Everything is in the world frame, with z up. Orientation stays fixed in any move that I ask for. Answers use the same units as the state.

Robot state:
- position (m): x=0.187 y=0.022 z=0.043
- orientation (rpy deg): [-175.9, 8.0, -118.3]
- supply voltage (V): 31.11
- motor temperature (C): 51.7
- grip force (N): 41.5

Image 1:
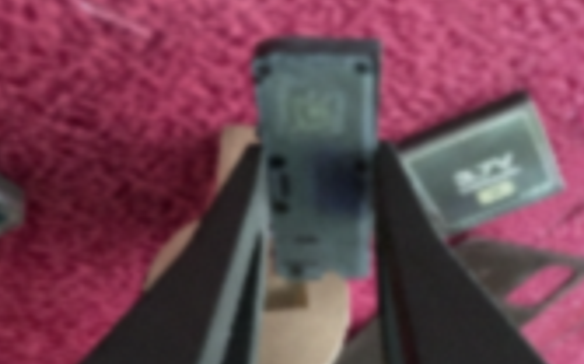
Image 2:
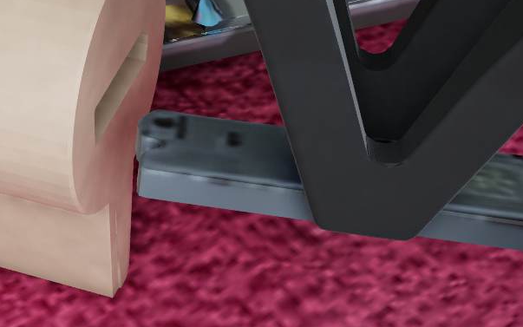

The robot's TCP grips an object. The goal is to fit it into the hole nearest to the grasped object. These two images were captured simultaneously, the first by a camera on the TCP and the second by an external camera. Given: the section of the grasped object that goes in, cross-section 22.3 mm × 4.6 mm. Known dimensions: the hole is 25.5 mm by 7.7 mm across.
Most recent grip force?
41.5 N

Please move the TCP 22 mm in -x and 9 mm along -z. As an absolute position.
x=0.165 y=0.022 z=0.034
